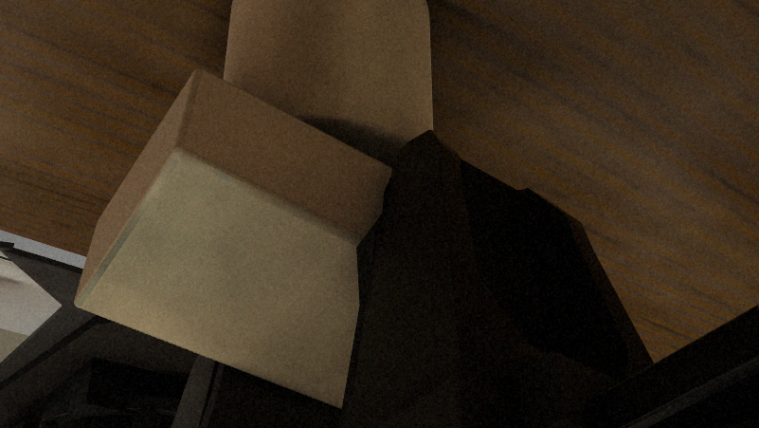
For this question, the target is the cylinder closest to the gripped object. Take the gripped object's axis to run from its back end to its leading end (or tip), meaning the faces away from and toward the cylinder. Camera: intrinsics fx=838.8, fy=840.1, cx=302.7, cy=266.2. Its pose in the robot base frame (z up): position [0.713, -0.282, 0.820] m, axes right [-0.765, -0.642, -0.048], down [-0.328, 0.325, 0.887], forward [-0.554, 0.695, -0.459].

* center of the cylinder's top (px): (324, 186)
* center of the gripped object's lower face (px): (352, 249)
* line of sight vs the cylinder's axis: 57 degrees
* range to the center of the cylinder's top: 11.3 cm
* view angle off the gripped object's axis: 48 degrees
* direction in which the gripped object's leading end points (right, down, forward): [0.07, -0.76, 0.65]
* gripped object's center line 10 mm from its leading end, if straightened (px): (351, 318)
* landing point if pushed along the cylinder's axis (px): (353, 203)
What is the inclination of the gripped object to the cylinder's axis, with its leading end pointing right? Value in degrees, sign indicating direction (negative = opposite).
1
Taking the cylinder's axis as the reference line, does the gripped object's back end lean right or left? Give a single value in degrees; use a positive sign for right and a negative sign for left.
-1
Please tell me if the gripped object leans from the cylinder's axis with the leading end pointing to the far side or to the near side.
far side
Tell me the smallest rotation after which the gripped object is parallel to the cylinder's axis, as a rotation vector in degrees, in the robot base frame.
[-9, -10, 0]
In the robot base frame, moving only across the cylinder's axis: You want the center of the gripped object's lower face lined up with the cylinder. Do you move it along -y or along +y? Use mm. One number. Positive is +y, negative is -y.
-0.2
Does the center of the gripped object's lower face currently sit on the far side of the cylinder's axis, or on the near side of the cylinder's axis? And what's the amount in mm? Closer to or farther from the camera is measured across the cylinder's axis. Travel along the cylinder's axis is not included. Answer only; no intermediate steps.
3.9 mm to the far side
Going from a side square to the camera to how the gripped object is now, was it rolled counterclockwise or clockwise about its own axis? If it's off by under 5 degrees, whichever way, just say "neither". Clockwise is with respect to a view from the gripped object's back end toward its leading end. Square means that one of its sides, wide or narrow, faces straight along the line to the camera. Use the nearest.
clockwise
